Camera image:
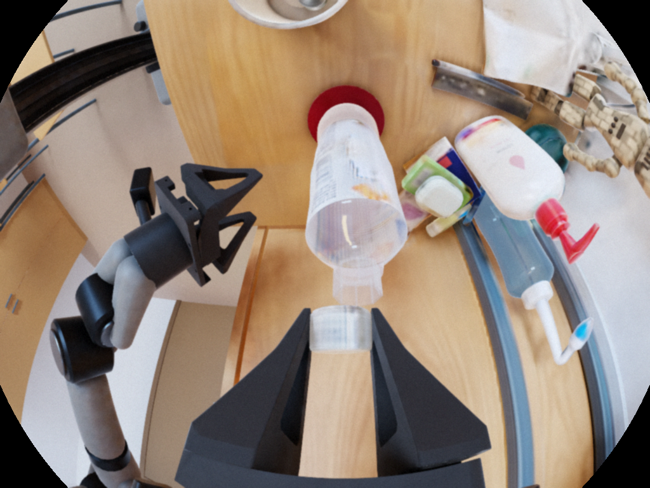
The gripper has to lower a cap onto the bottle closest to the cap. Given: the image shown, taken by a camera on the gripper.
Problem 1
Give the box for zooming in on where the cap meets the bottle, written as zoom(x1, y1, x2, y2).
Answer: zoom(270, 240, 420, 390)
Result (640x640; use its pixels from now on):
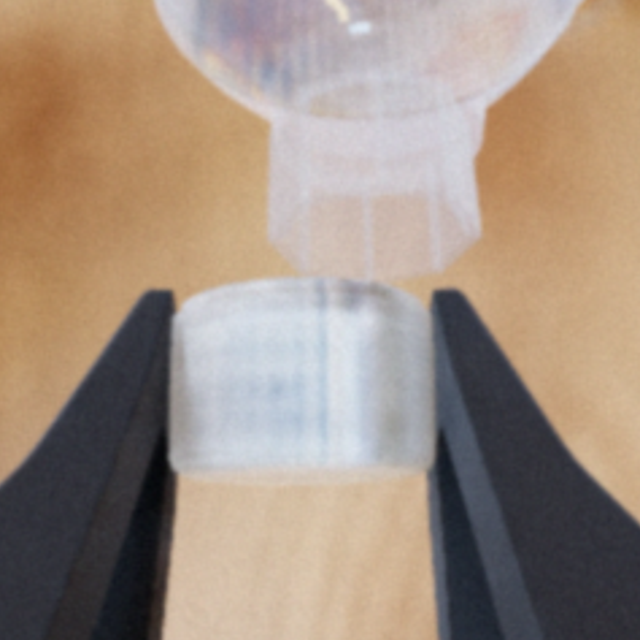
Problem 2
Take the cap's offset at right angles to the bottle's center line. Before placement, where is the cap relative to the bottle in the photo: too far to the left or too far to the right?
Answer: It's too far to the left.
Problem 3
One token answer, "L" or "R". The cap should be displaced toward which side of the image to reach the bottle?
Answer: R
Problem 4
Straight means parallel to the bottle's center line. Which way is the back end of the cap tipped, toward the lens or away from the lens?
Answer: Away from the lens
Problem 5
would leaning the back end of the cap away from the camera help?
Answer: no
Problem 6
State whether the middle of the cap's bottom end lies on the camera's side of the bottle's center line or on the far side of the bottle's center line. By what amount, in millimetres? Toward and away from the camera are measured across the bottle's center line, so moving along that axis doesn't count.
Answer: Far side, 3.3 mm
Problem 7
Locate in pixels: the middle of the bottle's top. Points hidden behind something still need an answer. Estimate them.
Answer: (375, 239)
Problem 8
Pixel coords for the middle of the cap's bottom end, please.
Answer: (301, 306)
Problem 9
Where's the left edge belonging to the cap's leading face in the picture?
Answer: (182, 307)
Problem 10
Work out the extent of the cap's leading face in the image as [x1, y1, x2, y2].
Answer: [181, 274, 422, 332]
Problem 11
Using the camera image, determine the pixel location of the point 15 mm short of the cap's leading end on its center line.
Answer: (302, 438)
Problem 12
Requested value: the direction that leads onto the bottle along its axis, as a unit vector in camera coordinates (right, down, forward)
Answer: [0.04, -0.76, 0.65]
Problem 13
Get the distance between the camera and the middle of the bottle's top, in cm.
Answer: 11.8 cm
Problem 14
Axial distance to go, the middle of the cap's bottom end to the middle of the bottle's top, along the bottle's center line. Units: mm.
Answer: 6.5 mm
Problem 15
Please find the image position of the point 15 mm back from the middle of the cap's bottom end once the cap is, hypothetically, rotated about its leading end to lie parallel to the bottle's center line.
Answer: (300, 433)
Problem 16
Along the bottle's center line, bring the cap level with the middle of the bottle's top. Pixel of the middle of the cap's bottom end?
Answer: (302, 255)
